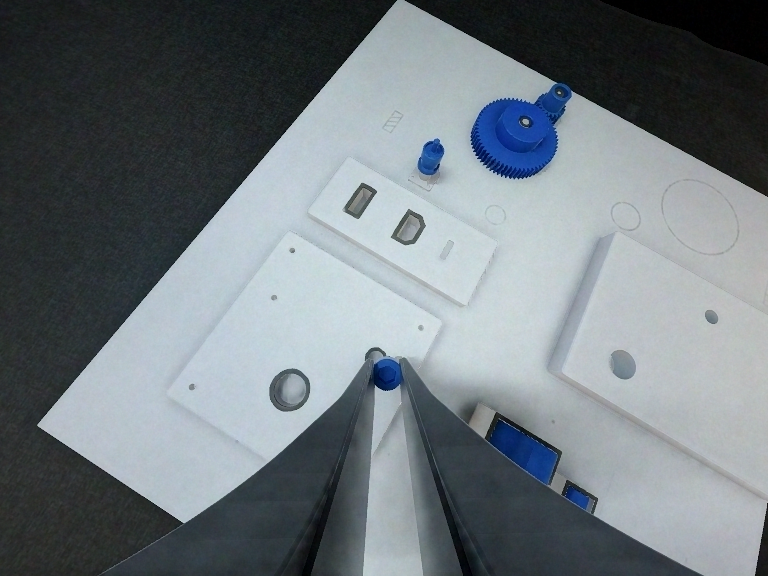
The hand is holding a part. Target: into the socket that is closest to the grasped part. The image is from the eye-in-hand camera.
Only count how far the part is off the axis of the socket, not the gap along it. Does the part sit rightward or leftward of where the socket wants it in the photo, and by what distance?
Rightward, 5.2 mm
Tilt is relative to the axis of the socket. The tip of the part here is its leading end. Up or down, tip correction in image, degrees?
Down 5°
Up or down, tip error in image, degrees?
Up 5°
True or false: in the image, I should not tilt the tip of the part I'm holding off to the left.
False
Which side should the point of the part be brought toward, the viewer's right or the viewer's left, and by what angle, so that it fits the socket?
The viewer's left, 5°
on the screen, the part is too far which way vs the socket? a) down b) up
a
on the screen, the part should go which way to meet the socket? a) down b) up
b
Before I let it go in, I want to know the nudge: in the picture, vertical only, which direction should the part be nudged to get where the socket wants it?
Up
